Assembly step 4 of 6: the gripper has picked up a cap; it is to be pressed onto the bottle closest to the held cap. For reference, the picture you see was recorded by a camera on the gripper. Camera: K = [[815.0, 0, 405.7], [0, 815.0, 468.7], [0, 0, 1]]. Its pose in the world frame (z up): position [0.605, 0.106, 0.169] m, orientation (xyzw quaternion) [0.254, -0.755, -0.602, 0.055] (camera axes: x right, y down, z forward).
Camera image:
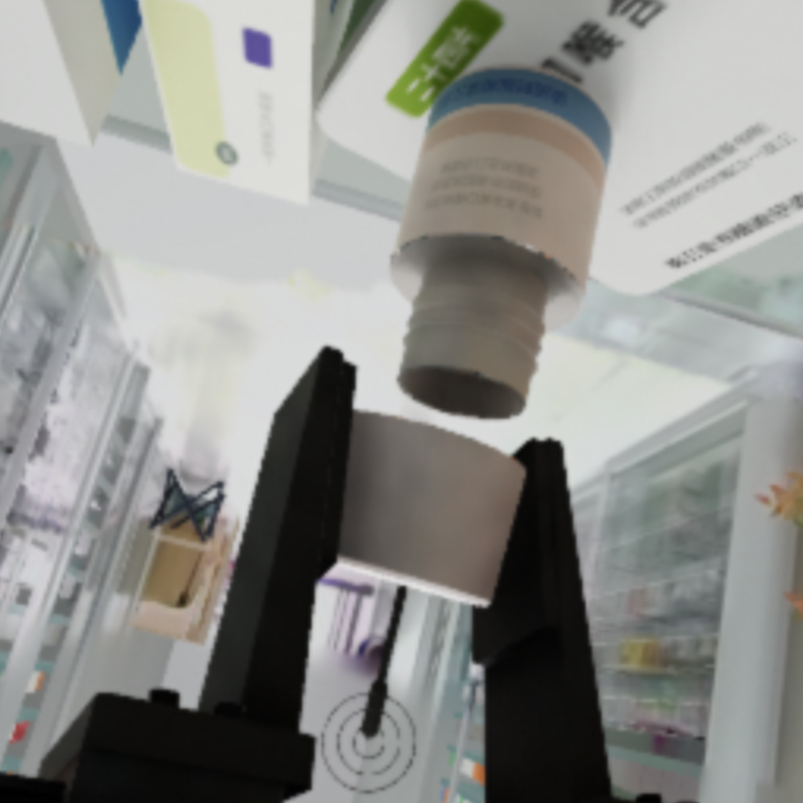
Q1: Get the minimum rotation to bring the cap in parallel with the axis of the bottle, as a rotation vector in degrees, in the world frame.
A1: [7, 0, 0]

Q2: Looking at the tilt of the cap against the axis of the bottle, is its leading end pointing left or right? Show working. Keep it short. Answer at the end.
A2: Leading end at (424, 445)
20 mm back along its center line: (396, 544)
If it were straight, that would be at (401, 544)
The difference has a component of 5.6 px left
At about 5.29 px/mm, that's 5.6 / 5.29 = 1.1 mm
Its back end leans asin(1.1 / 20) = 3° that way, so its leading end points right
So: right

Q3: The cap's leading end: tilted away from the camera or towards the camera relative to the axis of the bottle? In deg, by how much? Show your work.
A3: If it were straight, the cap would be seen about 72° from end-on
It's seen about 79° from end-on
Its back end leans 79 - 72 = 7° away from the camera, so its leading end points towards the camera
So: 7° towards

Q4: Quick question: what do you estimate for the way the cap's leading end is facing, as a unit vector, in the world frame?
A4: [0.00, -0.13, -0.99]
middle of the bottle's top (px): (460, 394)
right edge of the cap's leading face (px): (525, 473)
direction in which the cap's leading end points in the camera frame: [0.28, -0.95, 0.15]
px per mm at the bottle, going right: 5.0
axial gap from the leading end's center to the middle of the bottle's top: 12.0 mm
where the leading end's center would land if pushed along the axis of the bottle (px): (438, 388)
